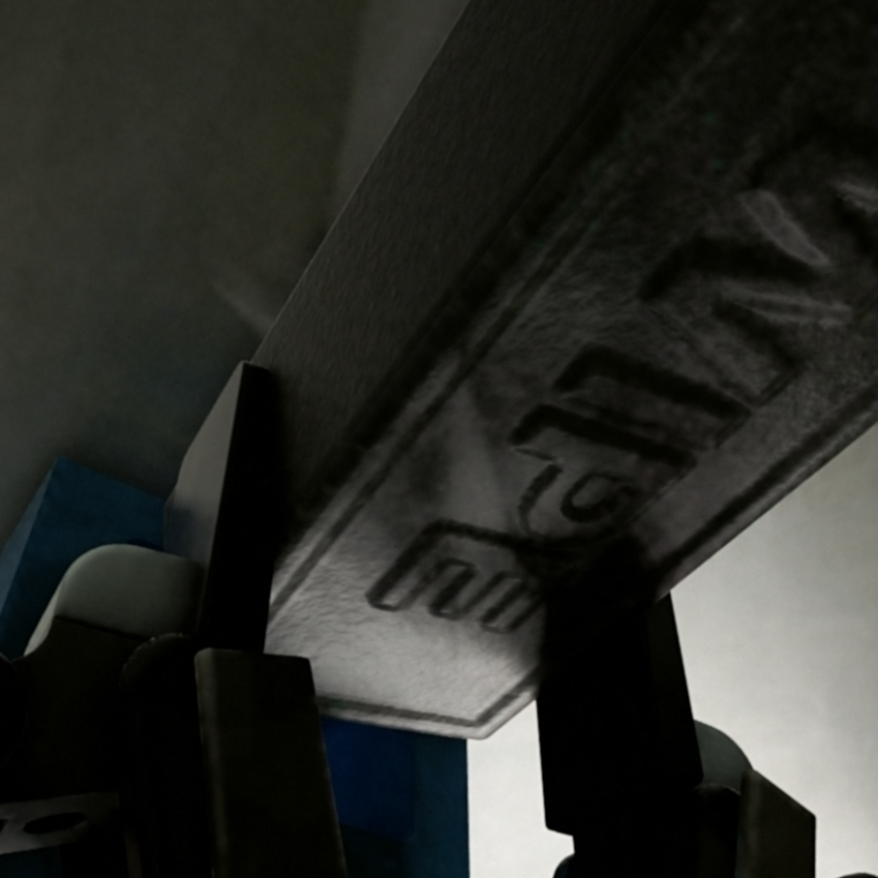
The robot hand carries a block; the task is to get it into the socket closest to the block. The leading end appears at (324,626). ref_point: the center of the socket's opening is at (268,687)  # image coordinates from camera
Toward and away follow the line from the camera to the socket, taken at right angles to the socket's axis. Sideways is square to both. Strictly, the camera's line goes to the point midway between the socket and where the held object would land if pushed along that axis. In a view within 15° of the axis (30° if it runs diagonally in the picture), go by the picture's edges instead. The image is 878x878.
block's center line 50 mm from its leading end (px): (524,398)
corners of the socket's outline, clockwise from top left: (127,533), (417,650), (413,846), (70,735)
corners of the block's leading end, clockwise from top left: (160,504), (449,570), (485,746), (158,700)
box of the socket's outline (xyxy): [70, 533, 417, 846]
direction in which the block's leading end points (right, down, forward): [-0.49, 0.61, 0.63]
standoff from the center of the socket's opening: 11 mm
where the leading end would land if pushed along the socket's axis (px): (286,662)
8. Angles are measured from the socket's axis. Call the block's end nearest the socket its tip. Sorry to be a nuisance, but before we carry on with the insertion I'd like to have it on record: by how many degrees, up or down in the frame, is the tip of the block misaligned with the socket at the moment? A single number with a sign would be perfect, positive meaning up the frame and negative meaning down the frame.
-4°
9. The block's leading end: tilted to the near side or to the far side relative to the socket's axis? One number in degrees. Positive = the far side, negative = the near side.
+1
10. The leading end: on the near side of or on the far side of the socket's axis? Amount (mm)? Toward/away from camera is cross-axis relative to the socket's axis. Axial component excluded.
far side, 6 mm
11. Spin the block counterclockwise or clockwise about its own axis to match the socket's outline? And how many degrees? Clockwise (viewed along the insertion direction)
clockwise, 10°
